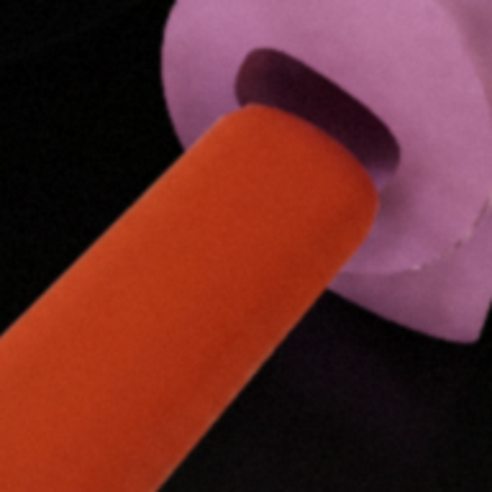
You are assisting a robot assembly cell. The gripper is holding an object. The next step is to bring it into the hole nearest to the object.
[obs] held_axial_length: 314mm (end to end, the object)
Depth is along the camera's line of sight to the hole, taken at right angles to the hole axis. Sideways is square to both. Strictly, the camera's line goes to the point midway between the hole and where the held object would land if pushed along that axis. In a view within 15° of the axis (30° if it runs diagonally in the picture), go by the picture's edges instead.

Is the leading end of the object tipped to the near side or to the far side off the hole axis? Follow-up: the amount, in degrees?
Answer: near side, 3°
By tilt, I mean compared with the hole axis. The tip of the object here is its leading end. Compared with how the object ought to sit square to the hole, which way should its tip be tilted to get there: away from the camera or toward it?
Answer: Away from the camera
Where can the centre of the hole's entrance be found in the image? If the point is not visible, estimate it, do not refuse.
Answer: (314, 121)
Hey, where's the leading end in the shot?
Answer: (320, 149)
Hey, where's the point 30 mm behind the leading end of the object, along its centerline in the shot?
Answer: (119, 368)
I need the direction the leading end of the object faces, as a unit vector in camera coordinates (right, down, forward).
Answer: [0.54, -0.57, 0.62]
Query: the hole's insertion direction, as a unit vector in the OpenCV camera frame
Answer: [0.52, -0.54, 0.66]
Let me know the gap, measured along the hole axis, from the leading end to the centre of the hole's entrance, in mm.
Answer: 2.8 mm
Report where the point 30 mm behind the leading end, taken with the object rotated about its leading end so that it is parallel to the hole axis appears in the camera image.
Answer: (123, 356)
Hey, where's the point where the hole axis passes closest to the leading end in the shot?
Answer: (300, 136)
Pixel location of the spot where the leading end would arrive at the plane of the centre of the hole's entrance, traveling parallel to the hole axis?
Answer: (334, 134)
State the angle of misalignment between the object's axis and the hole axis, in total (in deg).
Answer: 3°
